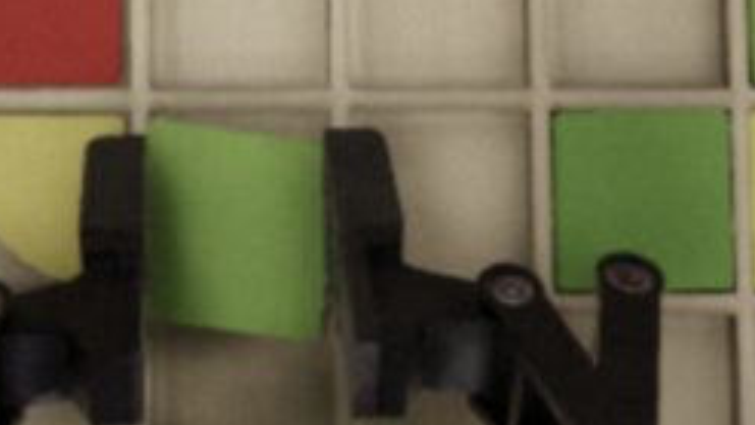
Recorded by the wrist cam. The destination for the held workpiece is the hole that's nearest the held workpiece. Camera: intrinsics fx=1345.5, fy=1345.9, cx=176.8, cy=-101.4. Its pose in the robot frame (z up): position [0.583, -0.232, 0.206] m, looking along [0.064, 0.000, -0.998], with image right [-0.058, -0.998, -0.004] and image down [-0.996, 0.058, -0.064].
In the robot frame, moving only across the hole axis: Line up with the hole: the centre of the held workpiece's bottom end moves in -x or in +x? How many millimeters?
+x, 1 mm

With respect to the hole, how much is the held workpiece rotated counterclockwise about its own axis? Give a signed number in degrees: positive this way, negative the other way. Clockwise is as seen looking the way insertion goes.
-8

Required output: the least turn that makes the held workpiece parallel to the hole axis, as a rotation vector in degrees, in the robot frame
[0, 1, 0]

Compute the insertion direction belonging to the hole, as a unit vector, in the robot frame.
[0.00, 0.00, -1.00]

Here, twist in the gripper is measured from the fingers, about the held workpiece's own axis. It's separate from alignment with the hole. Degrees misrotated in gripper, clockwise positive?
+9°

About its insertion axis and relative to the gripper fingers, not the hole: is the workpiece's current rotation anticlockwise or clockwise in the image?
clockwise

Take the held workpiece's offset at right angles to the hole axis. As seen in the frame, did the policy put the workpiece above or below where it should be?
Below

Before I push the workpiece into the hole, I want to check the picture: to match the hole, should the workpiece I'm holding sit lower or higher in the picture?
higher
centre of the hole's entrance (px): (241, 201)
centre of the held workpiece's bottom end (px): (232, 226)
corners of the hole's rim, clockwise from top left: (149, 109), (331, 108), (333, 294), (149, 294)
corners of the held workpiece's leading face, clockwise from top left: (150, 117), (340, 143), (315, 335), (125, 309)
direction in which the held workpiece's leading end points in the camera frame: [0.01, 0.04, 1.00]
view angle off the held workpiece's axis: 12°

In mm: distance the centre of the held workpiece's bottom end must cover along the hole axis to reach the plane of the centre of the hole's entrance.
Can't tell exactly from nearly end-on: roughly 6 to 27 mm. A look from the side would settle it.
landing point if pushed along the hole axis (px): (228, 207)
